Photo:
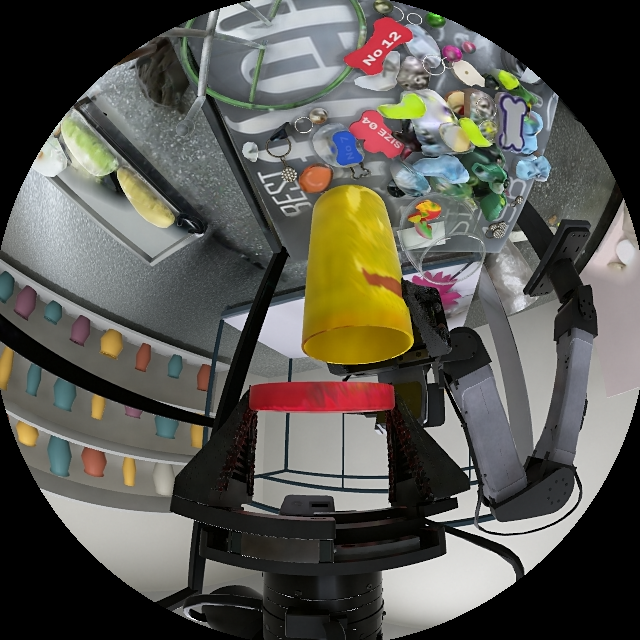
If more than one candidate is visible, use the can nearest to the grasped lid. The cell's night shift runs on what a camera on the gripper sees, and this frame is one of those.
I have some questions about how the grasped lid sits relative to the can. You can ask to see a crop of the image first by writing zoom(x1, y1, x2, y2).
zoom(160, 170, 520, 530)
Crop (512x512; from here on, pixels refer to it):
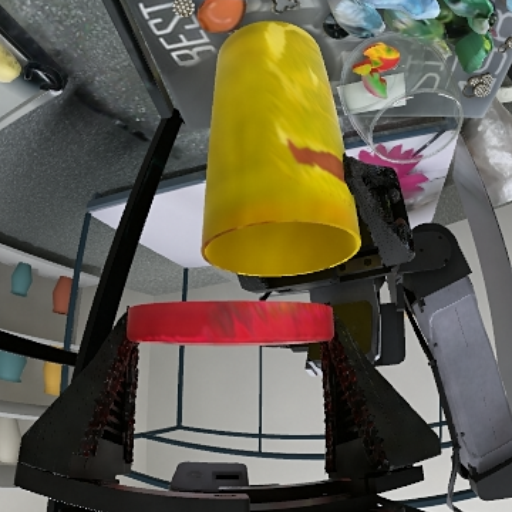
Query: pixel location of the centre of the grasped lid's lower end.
(230, 315)
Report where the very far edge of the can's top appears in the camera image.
(277, 276)
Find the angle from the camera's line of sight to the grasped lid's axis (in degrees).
84.0°
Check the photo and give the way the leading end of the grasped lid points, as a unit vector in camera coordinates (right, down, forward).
[0.00, -0.91, 0.41]
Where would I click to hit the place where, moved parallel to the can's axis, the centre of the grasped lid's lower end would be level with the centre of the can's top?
(231, 243)
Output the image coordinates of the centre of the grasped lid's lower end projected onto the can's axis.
(283, 320)
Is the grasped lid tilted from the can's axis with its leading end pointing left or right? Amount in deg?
Left, 0.7°
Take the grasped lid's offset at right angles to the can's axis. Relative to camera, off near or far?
Near
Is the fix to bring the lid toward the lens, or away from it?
Away from the lens, 17 mm.
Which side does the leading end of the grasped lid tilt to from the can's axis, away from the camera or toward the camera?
Toward
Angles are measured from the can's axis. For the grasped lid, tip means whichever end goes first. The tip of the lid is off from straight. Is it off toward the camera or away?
toward
